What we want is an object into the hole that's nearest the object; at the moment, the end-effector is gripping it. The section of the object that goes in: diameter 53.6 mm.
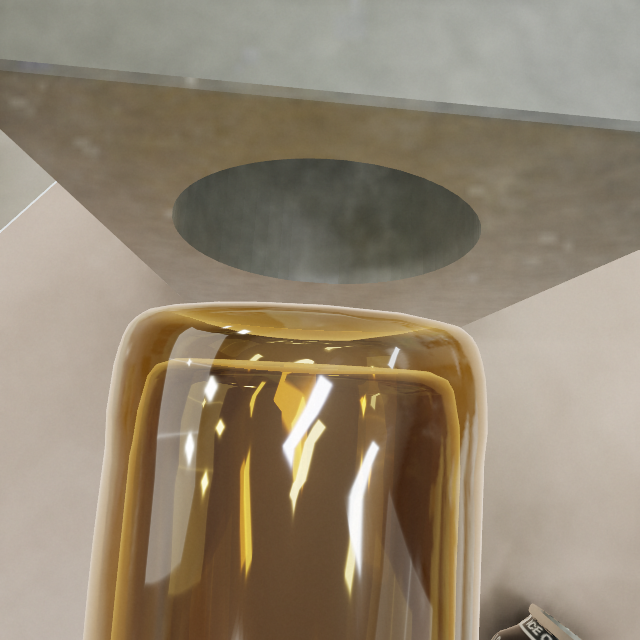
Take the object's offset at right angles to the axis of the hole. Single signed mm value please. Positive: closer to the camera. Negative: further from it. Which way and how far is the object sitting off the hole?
9

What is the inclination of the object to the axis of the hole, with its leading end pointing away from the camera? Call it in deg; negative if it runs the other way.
-6

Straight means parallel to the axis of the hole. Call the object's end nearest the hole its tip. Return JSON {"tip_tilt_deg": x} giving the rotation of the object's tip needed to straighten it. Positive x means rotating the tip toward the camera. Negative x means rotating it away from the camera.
{"tip_tilt_deg": -6}

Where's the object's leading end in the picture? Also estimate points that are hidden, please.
[305, 320]

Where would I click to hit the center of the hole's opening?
[324, 242]

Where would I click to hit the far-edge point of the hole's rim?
[319, 283]

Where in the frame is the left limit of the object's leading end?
[149, 311]

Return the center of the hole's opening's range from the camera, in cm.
7.9 cm

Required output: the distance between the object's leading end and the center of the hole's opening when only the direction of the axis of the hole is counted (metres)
0.017 m

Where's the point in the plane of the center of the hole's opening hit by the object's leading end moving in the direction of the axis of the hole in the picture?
[311, 221]
